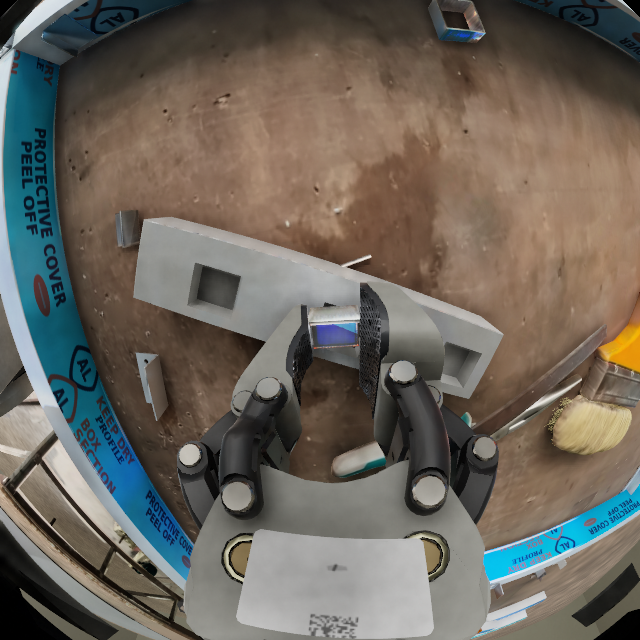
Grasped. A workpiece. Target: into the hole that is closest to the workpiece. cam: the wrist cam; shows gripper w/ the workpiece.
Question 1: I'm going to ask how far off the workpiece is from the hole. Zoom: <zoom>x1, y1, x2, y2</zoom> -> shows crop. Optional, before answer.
<zoom>240, 230, 400, 390</zoom>
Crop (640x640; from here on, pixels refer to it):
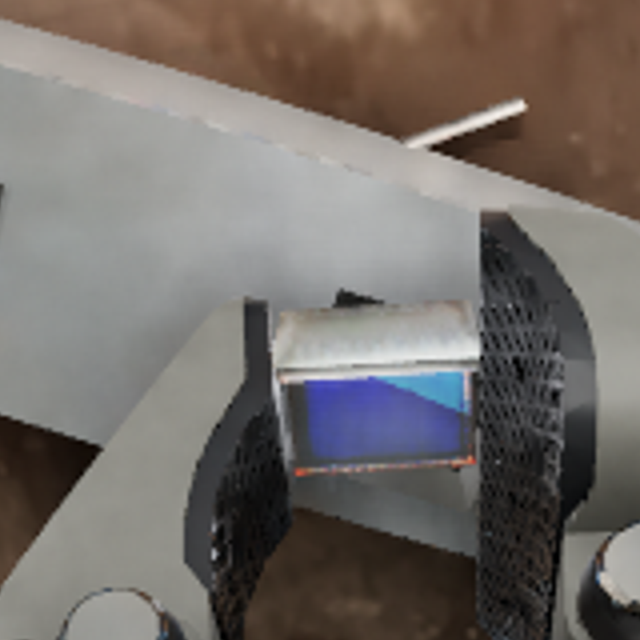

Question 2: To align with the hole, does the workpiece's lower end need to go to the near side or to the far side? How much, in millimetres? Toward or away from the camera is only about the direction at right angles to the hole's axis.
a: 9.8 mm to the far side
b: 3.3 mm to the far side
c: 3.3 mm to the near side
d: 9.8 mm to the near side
b

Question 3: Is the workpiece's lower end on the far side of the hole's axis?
No

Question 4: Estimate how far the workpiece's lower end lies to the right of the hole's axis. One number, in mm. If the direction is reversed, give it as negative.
-2.8

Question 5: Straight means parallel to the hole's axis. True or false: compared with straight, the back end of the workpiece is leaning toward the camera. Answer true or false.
true

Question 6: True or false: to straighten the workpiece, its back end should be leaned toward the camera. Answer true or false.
false

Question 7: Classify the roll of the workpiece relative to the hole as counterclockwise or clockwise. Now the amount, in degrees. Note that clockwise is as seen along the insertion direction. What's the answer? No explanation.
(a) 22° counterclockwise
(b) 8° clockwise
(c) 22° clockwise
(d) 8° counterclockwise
a

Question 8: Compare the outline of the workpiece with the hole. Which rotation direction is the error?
Counterclockwise

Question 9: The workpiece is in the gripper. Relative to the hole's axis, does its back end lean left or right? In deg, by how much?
0°

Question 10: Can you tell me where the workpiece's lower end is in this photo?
[380, 387]

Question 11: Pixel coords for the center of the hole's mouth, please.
[406, 405]

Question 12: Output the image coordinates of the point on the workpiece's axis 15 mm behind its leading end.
[381, 434]

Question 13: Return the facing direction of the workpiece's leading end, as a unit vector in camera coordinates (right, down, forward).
[0.04, -0.30, 0.95]

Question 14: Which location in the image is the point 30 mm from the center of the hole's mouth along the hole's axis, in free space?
[418, 524]

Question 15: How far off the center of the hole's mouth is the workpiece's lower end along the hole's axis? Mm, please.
2.1 mm

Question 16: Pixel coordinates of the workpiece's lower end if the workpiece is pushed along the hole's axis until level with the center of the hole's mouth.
[380, 380]

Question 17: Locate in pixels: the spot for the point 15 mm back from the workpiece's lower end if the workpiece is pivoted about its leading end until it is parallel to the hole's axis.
[383, 440]
